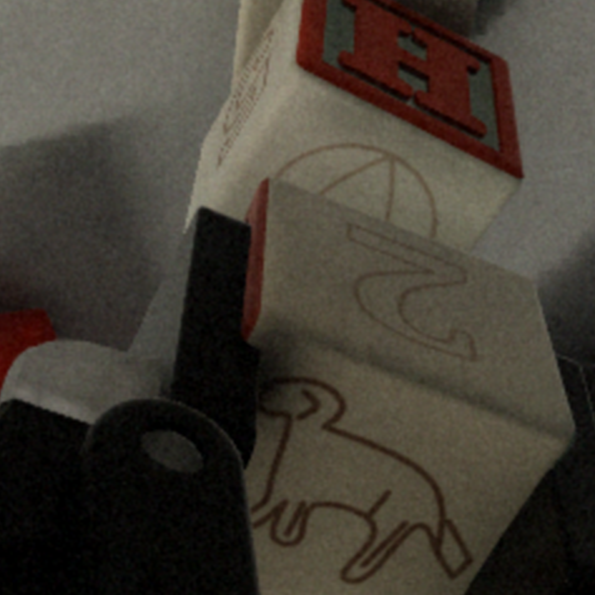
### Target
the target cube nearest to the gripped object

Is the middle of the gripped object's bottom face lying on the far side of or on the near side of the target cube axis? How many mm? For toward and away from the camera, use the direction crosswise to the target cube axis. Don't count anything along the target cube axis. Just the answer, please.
3 mm to the far side
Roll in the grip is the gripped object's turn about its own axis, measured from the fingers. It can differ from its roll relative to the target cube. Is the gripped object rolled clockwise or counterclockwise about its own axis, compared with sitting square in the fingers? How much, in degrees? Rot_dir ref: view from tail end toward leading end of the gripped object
1.3° counterclockwise
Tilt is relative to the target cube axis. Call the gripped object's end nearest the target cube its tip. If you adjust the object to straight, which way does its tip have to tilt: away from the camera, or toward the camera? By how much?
Toward the camera, 7.5 degrees
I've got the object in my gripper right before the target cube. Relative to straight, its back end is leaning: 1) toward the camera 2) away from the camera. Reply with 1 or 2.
1
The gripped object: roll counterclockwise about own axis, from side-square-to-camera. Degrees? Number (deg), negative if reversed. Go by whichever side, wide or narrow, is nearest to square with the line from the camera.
-27.1
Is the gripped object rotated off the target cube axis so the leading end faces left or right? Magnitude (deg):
2.6° left
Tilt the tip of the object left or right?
Right
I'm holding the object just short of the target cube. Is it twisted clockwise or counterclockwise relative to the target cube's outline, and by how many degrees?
Counterclockwise, 5.2 degrees.
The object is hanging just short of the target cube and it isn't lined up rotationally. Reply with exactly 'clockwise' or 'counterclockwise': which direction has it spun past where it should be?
counterclockwise
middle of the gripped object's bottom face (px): [344, 339]
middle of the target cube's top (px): [346, 225]
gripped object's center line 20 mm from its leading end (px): [350, 440]
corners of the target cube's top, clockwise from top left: [295, 59], [530, 179], [389, 368], [172, 267]
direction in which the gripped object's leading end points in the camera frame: [0.02, -0.48, 0.88]
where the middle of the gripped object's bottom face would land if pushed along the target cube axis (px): [347, 250]
